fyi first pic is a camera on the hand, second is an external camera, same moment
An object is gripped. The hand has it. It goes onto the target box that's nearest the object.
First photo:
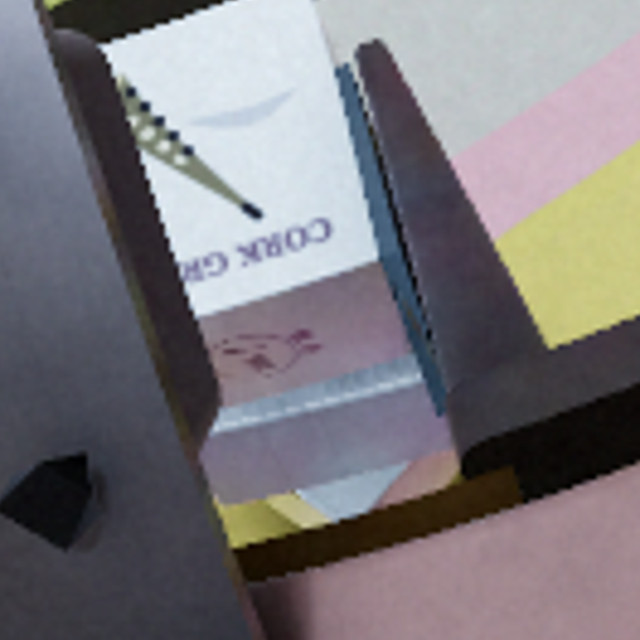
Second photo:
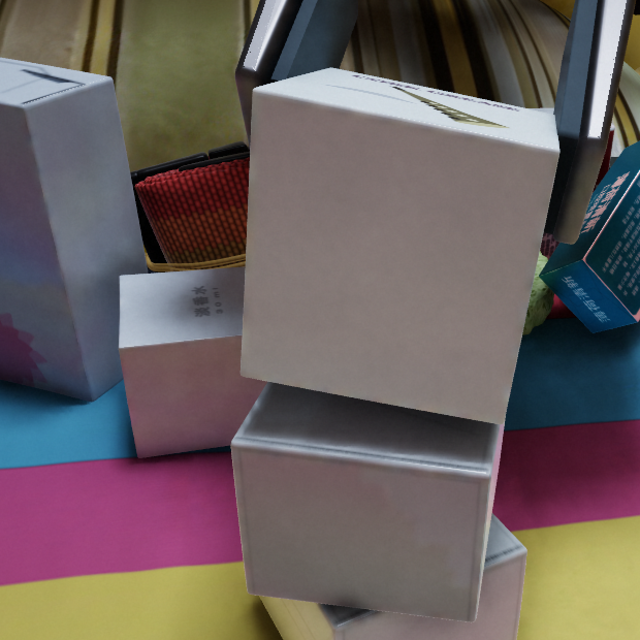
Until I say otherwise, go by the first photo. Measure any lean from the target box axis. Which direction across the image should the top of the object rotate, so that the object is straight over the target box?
Right
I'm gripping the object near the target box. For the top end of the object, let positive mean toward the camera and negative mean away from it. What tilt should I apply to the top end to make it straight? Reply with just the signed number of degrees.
-7
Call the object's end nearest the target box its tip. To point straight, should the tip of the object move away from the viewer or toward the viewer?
toward
